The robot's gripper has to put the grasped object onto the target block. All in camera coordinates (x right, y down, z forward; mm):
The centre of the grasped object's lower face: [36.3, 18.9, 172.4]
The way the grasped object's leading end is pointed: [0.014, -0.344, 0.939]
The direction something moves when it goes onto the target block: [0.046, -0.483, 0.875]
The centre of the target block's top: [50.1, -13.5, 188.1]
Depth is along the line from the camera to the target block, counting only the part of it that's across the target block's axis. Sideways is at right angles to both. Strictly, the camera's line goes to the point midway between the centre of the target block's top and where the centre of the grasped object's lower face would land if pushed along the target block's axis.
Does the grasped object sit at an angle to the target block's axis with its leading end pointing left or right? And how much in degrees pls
5 deg left
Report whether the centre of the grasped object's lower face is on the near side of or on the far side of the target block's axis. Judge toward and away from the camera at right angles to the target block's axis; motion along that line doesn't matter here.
Far side
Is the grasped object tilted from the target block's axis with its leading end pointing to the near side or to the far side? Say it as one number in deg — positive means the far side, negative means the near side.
7
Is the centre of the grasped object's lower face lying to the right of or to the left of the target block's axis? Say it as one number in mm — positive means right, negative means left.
-19.3
